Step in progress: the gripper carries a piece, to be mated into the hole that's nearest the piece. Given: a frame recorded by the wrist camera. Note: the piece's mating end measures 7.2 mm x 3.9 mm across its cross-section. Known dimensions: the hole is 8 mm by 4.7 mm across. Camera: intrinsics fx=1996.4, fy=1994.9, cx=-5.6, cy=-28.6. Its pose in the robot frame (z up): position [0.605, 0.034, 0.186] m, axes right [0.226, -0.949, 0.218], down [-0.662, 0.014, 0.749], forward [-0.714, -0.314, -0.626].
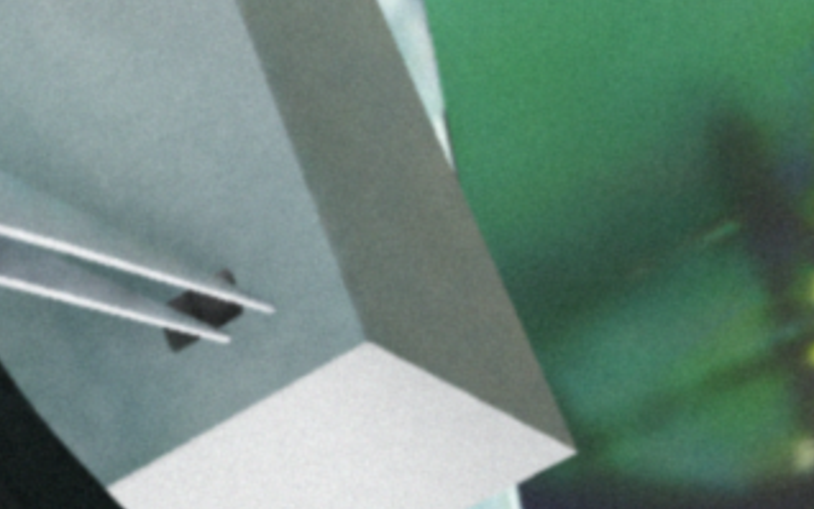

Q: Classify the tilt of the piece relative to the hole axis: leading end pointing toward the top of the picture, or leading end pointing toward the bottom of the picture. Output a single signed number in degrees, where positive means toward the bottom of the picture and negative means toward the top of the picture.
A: -4
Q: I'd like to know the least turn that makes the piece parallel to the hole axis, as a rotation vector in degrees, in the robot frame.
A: [3, -2, -9]
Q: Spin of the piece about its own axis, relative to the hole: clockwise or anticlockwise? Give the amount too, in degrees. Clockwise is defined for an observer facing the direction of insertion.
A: Clockwise, 3°
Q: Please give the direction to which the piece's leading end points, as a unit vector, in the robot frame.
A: [-0.47, -0.88, 0.07]
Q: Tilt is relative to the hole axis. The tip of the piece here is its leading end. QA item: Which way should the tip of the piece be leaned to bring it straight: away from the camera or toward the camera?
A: The tip should be leaned 9° away from the camera.
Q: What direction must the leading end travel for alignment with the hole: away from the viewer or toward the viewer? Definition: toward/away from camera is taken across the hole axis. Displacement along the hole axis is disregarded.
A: Away
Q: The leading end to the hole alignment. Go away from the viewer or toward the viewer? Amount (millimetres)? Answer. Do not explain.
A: Away, 7.4 mm
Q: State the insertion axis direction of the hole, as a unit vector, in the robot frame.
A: [-0.60, -0.80, 0.00]
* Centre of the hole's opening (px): (200, 310)
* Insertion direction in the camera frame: [0.62, 0.39, 0.68]
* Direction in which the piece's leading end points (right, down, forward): [0.74, 0.35, 0.57]
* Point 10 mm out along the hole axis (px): (134, 277)
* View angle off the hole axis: 37°
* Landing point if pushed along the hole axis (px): (268, 332)
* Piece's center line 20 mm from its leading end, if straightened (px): (108, 252)
